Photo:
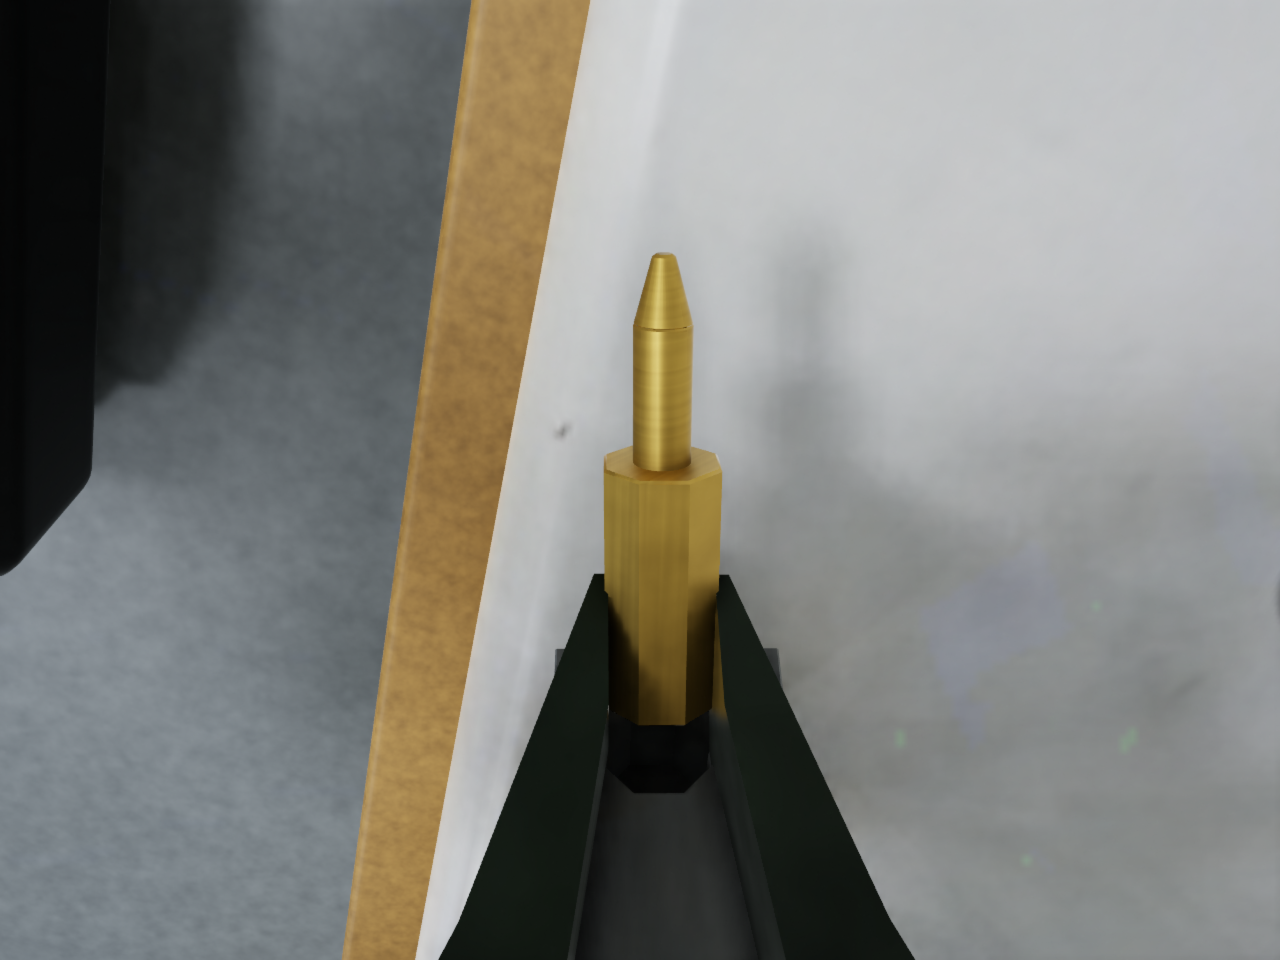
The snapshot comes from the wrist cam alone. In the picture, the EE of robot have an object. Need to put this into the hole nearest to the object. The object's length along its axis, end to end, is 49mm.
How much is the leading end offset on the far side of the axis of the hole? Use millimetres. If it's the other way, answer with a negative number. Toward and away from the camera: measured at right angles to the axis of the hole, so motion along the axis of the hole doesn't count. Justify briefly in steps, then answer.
Leading end at [659, 697], hole at [657, 738]
Gap along the axis ≈ 4.0 mm
Pushed straight in, it lands at [658, 715]
Its miss has a component of 23.2 px away from the camera
Scale that way ≈ 7.9 px/mm
Offset = 23.2 / 7.9 = 2.9 mm
=> 2.9

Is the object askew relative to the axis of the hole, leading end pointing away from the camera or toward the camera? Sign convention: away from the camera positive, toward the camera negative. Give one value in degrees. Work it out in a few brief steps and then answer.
If it were straight, the object would be seen about 30° from end-on
It's seen about 58° from end-on
Its rear end leans 58 - 30 = 28° away from the camera, so its leading end points toward the camera
=> -28

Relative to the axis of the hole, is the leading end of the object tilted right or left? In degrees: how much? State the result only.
Right, 3°
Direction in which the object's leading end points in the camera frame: [0.00, 0.94, 0.35]
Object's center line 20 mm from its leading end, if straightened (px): [666, 592]
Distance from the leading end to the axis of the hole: 2.9 mm
